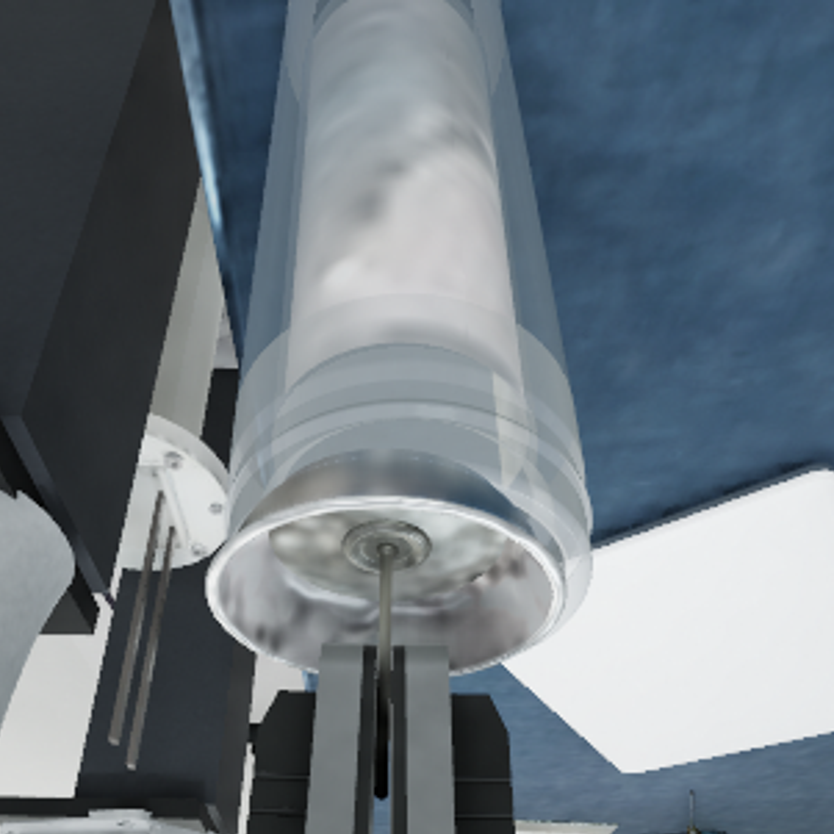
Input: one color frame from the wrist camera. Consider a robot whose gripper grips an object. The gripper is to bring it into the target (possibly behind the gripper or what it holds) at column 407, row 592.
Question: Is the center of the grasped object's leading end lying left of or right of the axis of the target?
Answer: Left

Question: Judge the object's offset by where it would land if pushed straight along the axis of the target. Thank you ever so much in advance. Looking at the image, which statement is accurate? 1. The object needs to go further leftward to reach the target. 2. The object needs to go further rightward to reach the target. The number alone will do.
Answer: 2

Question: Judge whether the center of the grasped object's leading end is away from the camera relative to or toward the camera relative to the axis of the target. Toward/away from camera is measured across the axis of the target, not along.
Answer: Toward

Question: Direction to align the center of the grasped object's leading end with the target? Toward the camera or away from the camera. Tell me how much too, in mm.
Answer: 25.4 mm away

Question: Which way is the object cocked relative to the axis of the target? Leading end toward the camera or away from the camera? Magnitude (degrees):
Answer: 4.0° toward

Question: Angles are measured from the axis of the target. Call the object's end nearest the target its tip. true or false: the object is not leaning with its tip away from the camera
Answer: true
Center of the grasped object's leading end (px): [387, 517]
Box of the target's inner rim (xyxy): [250, 485, 567, 668]
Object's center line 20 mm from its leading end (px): [384, 643]
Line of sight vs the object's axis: 54.1°
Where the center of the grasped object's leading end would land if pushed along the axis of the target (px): [387, 490]
